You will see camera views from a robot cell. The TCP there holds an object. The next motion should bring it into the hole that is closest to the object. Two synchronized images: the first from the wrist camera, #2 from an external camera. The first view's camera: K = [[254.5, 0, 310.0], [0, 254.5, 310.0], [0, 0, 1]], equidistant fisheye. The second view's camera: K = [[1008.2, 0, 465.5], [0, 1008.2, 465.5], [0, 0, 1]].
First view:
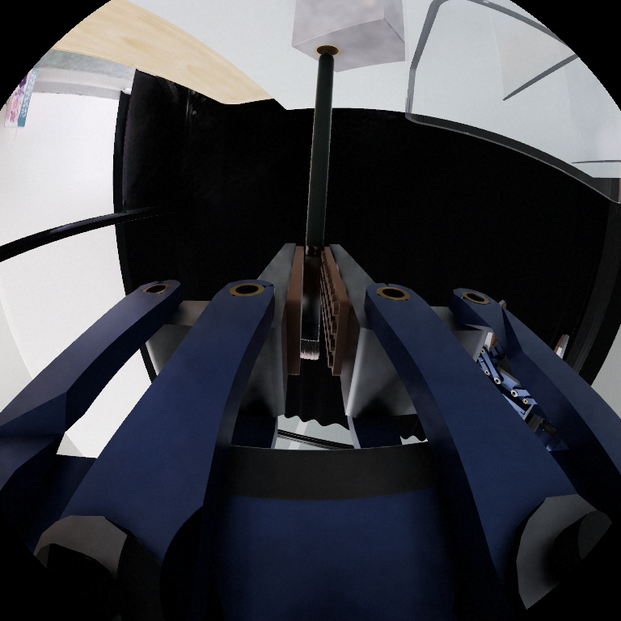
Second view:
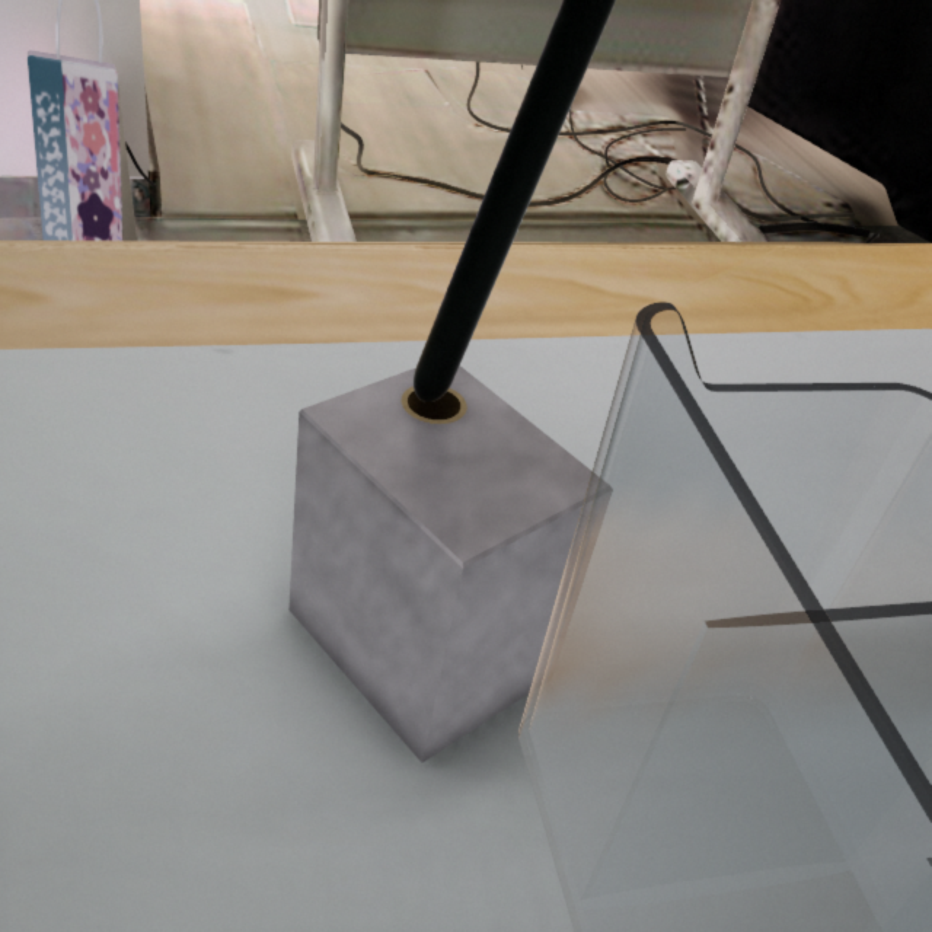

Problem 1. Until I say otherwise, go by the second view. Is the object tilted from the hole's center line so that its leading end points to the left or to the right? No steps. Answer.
Left

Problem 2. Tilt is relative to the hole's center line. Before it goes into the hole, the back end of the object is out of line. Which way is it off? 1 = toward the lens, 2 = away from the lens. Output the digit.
2

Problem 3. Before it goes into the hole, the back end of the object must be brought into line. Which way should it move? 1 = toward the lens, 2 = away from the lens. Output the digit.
1

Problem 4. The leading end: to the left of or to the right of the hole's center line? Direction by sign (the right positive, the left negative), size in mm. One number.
-2.1

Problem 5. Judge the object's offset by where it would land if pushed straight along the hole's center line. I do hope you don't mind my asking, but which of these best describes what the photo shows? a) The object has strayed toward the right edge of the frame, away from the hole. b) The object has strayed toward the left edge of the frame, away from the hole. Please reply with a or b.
b
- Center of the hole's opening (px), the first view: [327, 50]
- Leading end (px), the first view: [326, 53]
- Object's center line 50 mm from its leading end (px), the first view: [321, 130]
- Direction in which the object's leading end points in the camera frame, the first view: [0.06, -0.97, -0.23]
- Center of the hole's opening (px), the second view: [434, 403]
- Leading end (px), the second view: [424, 399]
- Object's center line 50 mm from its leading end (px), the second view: [519, 168]
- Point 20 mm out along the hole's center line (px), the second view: [448, 316]
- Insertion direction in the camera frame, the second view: [-0.15, 0.75, 0.64]
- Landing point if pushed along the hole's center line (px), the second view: [423, 401]
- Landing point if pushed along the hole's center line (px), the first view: [326, 52]

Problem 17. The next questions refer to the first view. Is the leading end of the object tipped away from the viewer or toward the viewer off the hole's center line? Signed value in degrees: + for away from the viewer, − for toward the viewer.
11.6

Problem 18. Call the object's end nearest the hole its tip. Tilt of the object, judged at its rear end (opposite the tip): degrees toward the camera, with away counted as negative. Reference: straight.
11.6°
